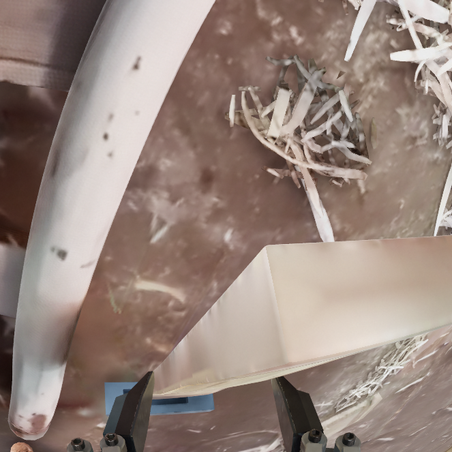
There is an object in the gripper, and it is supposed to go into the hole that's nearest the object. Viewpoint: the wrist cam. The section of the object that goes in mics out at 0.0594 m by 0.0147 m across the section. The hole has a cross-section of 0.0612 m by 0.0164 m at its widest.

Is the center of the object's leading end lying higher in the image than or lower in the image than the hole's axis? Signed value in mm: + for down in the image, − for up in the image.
-6.0
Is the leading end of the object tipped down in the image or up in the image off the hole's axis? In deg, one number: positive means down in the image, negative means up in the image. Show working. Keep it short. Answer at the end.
Leading end at (176, 390)
50 mm back along its center line: (185, 387)
If it were straight, that would be at (184, 381)
The difference has a component of 6.1 px down in the image
At about 1.21 px/mm, that's 6.1 / 1.21 = 5.0 mm
Its back end leans asin(5.0 / 50) = 6° that way, so its leading end points up in the image
Final answer: -6
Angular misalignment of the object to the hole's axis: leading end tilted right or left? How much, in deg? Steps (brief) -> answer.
Leading end at (176, 390)
50 mm back along its center line: (185, 387)
If it were straight, that would be at (184, 381)
The difference has a component of 1.0 px right
At about 1.25 px/mm, that's 1.0 / 1.25 = 0.8 mm
Its back end leans asin(0.8 / 50) = 1° that way, so its leading end points left
Final answer: Left, 1°
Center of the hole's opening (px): (155, 396)
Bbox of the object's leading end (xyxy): [144, 380, 208, 400]
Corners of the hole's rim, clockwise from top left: (122, 389), (186, 386), (188, 403), (123, 406)
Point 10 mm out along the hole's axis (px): (156, 395)
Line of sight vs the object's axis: 8°
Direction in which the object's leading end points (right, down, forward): [-0.26, 0.44, 0.86]
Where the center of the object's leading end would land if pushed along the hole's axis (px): (175, 392)
